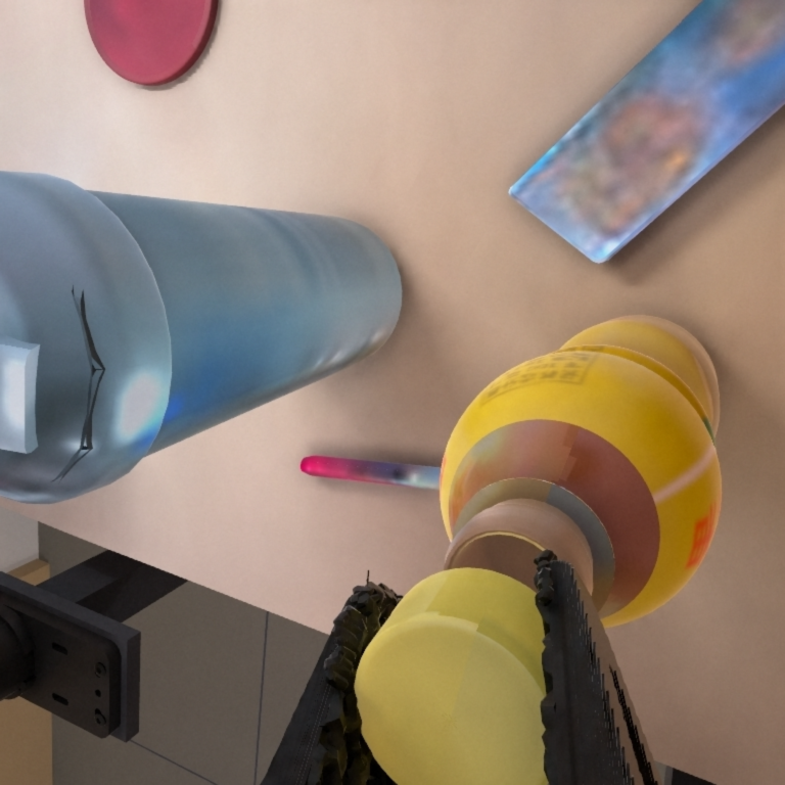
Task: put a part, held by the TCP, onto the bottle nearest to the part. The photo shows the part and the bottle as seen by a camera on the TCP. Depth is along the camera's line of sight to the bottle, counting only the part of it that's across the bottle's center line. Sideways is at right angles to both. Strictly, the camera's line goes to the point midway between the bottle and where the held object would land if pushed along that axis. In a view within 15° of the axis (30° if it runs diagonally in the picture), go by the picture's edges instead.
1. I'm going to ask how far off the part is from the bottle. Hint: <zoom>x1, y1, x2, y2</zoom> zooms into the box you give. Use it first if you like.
<zoom>300, 395, 690, 785</zoom>
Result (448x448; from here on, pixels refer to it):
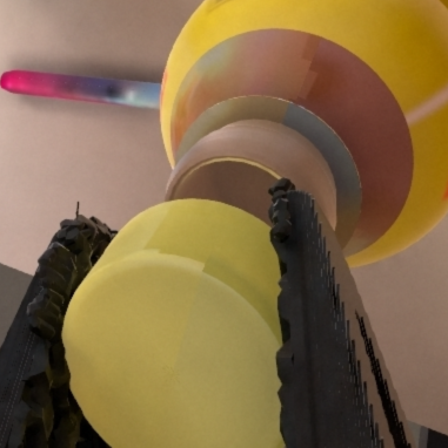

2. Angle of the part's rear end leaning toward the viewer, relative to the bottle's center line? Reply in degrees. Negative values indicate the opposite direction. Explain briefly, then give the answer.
If it were straight, the part would be seen about 36° from end-on
It's seen about 32° from end-on
Its rear end leans 36 - 32 = 4° toward the viewer, so its leading end points away from the viewer
Answer: 4

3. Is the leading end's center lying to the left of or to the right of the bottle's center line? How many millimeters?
right, 2.0 mm

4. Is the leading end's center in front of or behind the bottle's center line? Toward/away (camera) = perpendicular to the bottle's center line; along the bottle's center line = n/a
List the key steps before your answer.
Leading end at x=206, y=304, bottle at x=237, y=227
Gap along the axis ≈ 18.3 mm
Pushed straight on, it lands at x=243, y=243
Its miss has a component of 10.5 px away from the viewer
Scale that way ≈ 5.52 px/mm
Offset = 10.5 / 5.52 = 1.9 mm
Answer: behind

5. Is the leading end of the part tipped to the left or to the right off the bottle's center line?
left

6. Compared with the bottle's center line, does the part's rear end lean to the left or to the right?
right

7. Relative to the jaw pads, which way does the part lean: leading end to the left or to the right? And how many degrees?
right, 2°

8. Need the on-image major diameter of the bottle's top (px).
165 px

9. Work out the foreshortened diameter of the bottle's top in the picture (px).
136 px

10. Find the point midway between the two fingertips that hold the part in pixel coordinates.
x=191, y=218

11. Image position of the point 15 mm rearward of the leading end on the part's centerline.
x=176, y=365

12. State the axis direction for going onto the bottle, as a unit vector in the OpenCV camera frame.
[0.42, -0.19, 0.89]

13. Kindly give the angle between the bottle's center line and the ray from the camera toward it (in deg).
31°

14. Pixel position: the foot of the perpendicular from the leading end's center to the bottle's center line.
x=200, y=285

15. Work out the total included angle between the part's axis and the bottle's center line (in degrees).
5°
